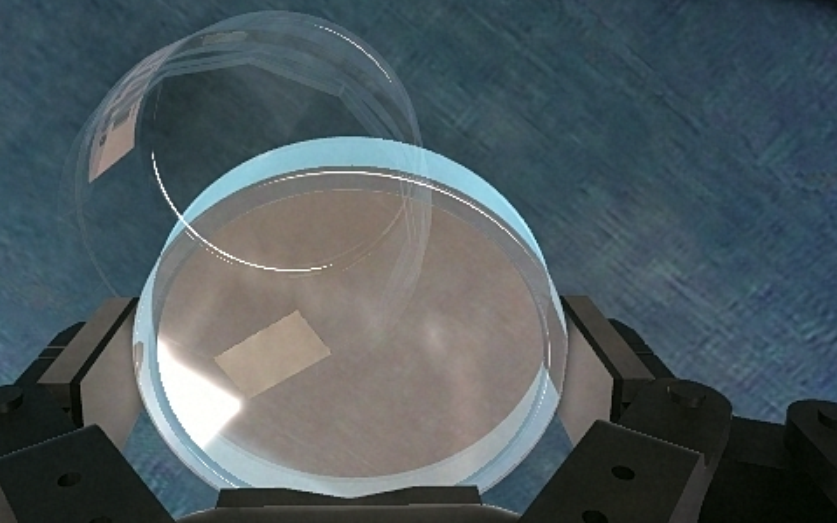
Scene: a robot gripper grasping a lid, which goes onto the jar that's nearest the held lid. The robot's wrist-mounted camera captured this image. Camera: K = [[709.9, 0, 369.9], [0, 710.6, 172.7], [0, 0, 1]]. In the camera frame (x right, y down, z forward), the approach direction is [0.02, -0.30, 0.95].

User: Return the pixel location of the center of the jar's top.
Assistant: [240, 234]
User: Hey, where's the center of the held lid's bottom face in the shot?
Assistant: [352, 325]
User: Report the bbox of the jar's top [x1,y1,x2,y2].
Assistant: [66, 60, 415, 386]
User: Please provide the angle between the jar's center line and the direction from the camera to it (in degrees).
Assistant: 25 degrees
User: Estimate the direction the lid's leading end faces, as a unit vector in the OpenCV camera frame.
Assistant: [0.00, -0.38, 0.93]
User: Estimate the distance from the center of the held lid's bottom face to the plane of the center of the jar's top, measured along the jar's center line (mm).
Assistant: 9.0 mm
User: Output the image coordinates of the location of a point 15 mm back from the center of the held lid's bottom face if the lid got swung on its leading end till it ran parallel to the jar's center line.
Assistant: [349, 365]
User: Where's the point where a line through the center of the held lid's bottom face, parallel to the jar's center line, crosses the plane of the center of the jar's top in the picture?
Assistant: [353, 304]
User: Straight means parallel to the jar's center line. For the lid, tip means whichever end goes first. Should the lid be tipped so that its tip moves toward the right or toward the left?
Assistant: Its tip should move toward the right.
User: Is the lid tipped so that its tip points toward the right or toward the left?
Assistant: Its tip points toward the left.
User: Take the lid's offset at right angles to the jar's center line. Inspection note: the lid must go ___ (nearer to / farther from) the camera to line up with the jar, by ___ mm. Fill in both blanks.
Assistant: Nearer to, 9.6 mm
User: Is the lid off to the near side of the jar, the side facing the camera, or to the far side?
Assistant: far
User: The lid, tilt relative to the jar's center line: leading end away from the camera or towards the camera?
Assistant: towards
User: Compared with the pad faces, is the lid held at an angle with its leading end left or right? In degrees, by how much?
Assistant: right, 2 degrees
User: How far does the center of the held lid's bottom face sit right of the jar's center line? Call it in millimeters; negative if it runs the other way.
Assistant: 27.8
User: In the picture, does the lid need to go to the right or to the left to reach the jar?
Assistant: It needs to go to the left.
